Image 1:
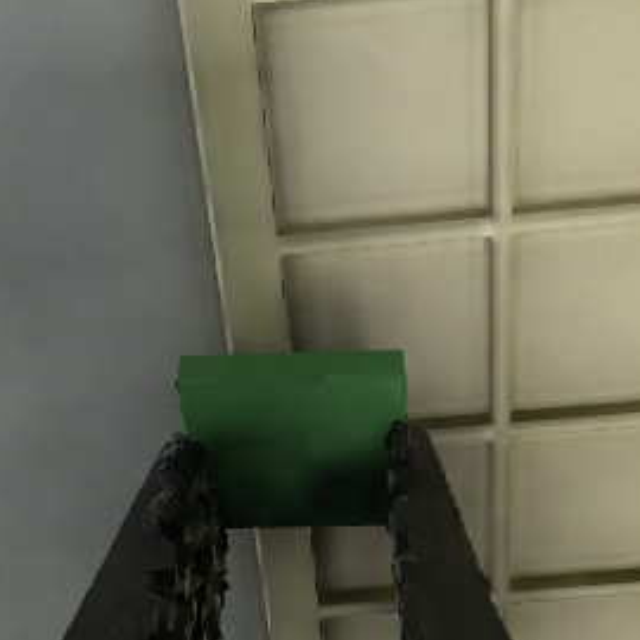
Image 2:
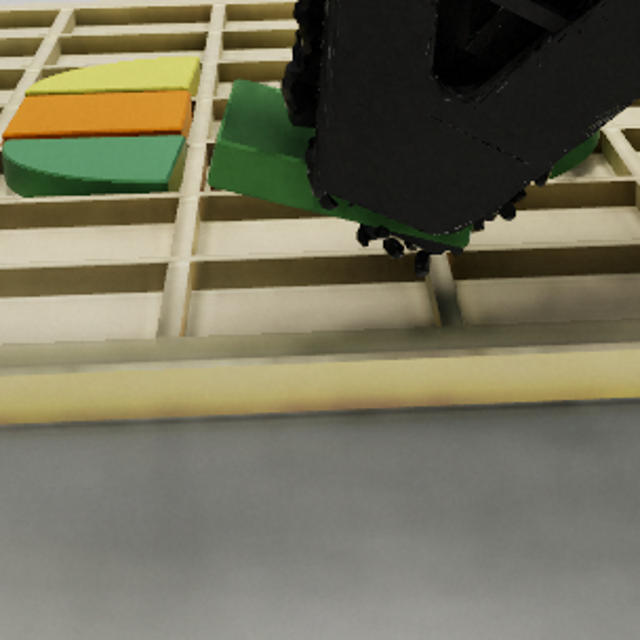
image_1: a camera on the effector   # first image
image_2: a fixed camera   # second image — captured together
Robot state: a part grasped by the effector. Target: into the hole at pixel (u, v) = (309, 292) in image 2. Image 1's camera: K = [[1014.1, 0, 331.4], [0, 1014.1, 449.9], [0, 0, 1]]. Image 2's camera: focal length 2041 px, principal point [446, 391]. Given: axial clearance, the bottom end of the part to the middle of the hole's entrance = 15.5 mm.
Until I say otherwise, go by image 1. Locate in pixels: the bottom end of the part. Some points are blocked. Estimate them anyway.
[299, 431]
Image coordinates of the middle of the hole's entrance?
[390, 343]
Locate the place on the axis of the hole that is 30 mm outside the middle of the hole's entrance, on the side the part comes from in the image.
[404, 457]
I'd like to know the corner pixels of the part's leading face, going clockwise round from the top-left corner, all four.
[178, 353], [405, 347], [404, 498], [208, 502]
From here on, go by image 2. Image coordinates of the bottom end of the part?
[340, 181]
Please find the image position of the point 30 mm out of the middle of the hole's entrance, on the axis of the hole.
[296, 19]
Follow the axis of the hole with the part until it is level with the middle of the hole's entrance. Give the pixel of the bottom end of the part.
[346, 326]
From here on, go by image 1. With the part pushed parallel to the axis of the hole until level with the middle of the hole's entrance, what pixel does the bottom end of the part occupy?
[302, 376]
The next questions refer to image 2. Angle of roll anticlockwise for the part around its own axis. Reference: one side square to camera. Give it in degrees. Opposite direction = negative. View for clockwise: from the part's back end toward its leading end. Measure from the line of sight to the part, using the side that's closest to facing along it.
3
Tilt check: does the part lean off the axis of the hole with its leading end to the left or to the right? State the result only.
left
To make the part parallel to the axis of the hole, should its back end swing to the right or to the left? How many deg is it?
16 degrees left
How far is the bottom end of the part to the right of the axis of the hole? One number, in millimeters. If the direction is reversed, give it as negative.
4
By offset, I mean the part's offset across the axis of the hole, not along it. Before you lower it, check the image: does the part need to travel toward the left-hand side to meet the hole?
Yes
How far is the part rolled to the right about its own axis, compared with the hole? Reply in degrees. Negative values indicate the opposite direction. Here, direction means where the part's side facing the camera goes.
-2
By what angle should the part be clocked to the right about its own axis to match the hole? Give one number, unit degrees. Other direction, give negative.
2
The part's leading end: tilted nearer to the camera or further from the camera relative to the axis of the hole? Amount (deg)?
2 degrees further
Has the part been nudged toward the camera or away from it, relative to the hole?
Toward it
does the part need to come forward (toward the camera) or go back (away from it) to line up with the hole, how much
back, 12 mm
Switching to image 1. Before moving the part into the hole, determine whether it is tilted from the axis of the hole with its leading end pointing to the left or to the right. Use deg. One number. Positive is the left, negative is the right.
-1
